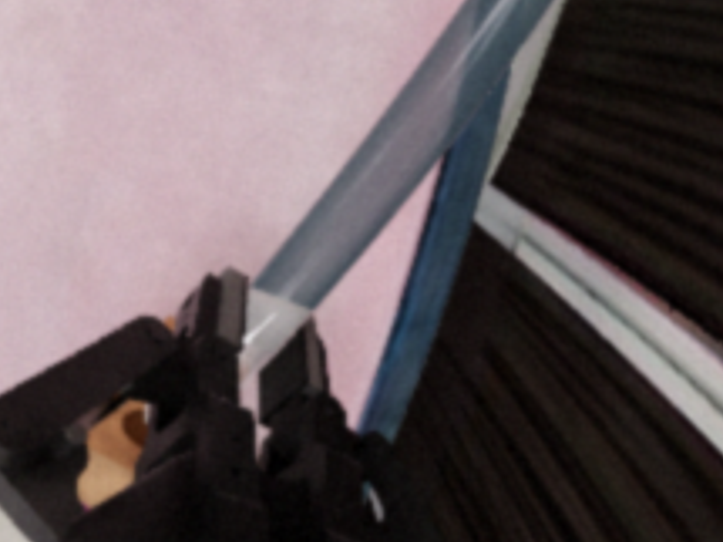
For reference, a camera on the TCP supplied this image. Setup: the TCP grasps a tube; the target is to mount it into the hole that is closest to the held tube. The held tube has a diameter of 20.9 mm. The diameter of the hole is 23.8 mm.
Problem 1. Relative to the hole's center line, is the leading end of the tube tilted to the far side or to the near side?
far side
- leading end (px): (169, 422)
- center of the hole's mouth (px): (154, 430)
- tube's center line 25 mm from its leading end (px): (209, 379)
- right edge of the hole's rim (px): (186, 443)
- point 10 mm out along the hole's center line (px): (163, 409)
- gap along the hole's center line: 3.7 mm
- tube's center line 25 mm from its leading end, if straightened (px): (192, 367)
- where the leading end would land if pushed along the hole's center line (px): (165, 430)
